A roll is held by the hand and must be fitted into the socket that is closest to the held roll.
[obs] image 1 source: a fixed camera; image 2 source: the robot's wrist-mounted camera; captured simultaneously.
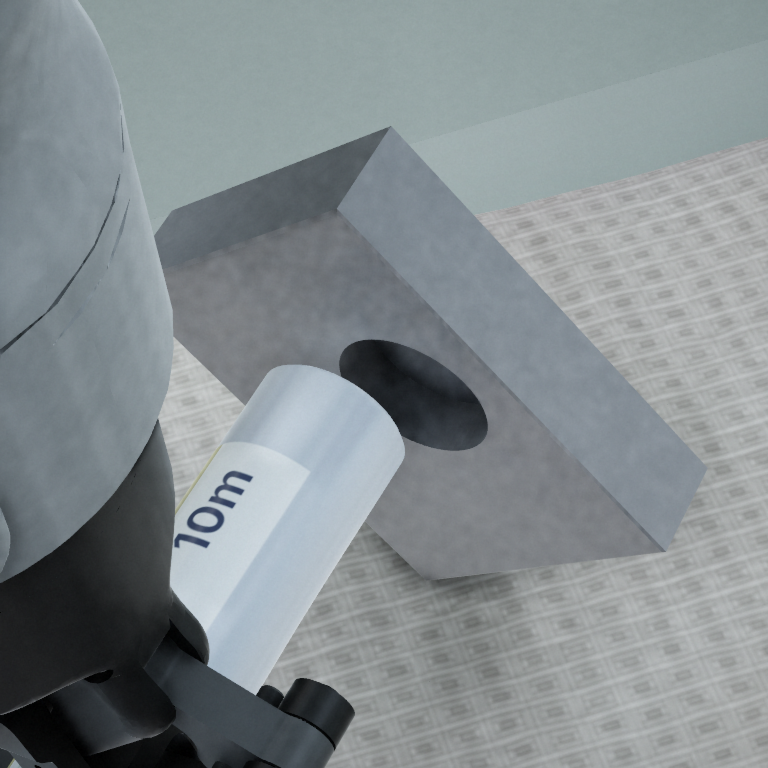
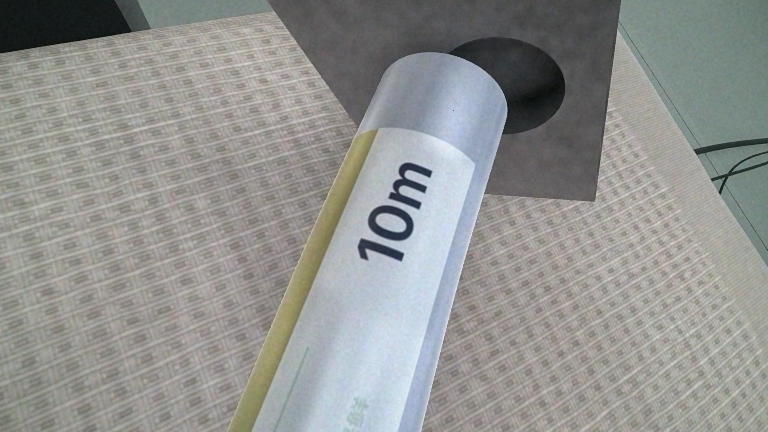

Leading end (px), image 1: (336, 415)
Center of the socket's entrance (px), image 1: (412, 396)
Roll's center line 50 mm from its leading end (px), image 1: (230, 580)
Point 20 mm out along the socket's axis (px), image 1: (374, 460)
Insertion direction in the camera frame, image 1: [0.45, -0.74, 0.50]
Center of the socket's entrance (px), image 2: (494, 93)
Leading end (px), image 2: (441, 103)
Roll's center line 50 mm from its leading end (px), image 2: (385, 260)
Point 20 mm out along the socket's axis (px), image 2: (480, 145)
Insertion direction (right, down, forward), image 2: [0.32, -0.88, 0.35]
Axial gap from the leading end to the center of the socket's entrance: 11.4 mm
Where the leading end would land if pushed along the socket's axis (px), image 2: (451, 74)
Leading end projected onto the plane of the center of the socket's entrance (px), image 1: (358, 379)

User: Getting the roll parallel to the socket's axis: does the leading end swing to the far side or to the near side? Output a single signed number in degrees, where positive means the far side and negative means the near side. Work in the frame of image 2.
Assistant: -0.4

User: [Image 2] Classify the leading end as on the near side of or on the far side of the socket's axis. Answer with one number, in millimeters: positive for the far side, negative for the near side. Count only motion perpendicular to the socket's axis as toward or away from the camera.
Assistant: -3.2

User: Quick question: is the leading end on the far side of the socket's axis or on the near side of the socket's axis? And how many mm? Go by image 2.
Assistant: Near side, 3.2 mm

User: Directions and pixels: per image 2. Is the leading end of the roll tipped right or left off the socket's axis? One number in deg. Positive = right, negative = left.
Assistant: 0.9

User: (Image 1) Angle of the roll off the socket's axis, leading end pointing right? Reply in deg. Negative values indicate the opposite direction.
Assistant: 0.9

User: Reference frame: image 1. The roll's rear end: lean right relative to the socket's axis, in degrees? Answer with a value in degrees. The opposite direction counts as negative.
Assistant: -0.9
